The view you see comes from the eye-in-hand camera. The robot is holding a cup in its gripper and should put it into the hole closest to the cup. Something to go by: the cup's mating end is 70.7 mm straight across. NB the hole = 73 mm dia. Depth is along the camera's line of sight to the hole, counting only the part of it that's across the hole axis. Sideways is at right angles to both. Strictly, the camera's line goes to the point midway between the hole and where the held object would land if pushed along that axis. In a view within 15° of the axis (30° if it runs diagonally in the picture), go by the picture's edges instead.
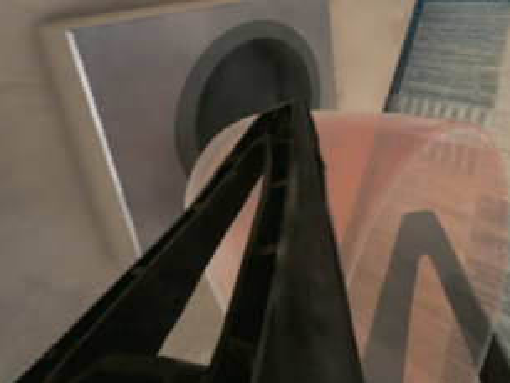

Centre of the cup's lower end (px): [256, 183]
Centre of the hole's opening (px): [263, 111]
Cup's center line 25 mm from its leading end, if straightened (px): [299, 203]
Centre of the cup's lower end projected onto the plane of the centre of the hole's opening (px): [233, 172]
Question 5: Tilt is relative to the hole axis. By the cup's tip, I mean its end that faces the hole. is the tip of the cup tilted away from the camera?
yes
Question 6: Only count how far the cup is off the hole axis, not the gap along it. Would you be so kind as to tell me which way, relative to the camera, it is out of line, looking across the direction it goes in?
Toward the camera
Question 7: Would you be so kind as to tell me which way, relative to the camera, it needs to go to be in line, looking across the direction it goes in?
Away from the camera
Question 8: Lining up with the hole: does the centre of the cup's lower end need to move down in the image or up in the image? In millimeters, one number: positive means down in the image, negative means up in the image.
-31.2
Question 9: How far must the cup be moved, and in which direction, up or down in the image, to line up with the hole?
31.2 mm up
